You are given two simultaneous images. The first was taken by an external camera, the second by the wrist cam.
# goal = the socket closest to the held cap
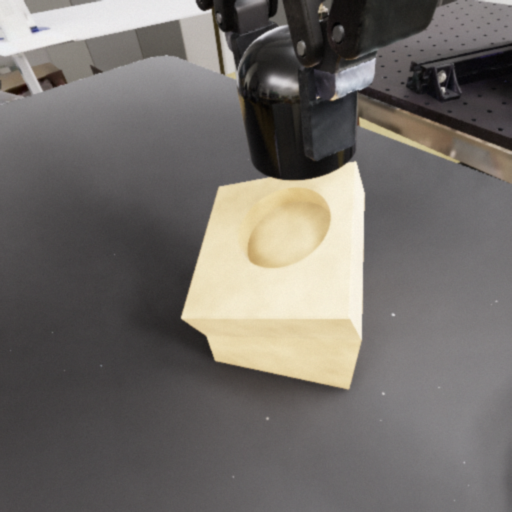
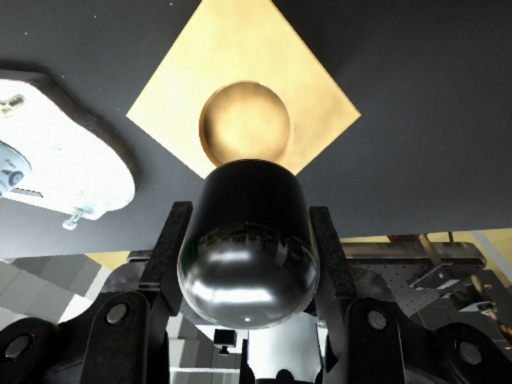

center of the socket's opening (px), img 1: (282, 225)
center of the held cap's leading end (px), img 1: (302, 148)
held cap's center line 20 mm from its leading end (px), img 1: (298, 110)
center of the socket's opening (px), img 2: (246, 133)
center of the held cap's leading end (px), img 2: (251, 204)
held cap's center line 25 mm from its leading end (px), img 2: (250, 245)
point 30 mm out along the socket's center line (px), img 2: (243, 144)
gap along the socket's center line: 30.8 mm
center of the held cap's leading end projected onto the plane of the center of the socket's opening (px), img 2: (252, 181)
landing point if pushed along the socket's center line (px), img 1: (318, 188)

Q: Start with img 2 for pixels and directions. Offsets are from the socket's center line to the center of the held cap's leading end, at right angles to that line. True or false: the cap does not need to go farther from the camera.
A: True

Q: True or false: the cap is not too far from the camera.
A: False

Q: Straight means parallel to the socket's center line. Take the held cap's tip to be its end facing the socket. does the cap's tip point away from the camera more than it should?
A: no

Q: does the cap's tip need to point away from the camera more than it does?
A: yes

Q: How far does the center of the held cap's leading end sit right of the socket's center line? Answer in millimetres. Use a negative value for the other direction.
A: 6.2

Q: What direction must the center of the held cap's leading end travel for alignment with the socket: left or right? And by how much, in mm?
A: 6.2 mm left

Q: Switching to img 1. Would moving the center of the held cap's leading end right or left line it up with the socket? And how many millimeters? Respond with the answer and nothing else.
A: 27.5 mm left

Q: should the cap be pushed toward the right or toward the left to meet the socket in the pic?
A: toward the left

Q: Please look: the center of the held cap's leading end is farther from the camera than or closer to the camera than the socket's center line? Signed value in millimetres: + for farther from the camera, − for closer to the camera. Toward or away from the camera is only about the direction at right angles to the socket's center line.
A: 12.4

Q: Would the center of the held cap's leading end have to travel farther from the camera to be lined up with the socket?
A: no

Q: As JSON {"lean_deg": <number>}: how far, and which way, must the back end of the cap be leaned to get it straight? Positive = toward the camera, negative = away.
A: {"lean_deg": 4}
